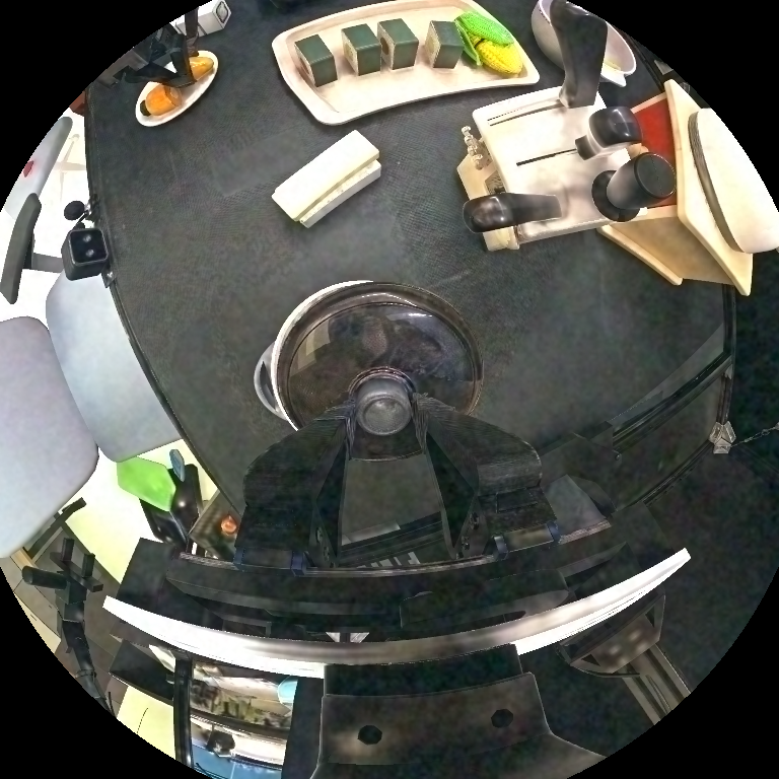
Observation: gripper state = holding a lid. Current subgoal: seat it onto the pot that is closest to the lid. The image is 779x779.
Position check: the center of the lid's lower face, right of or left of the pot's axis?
Right
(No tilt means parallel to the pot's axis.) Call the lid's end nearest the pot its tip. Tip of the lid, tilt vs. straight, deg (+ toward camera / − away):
14°
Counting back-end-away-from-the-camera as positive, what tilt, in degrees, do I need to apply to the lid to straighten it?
-14 degrees
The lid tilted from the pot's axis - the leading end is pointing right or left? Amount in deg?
Left, 3°
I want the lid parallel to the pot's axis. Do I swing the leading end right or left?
Right
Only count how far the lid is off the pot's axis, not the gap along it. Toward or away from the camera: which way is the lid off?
Toward the camera
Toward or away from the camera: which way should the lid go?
Away from the camera
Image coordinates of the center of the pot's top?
[362, 378]
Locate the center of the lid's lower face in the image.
[381, 383]
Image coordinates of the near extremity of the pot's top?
[365, 280]
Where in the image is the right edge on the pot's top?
[456, 381]
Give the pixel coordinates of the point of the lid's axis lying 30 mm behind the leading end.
[385, 417]
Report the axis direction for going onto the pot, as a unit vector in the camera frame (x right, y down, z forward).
[-0.05, -0.33, 0.94]
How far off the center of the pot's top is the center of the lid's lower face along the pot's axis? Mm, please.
14.8 mm
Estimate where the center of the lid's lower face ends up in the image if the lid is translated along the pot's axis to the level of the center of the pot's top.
[380, 375]
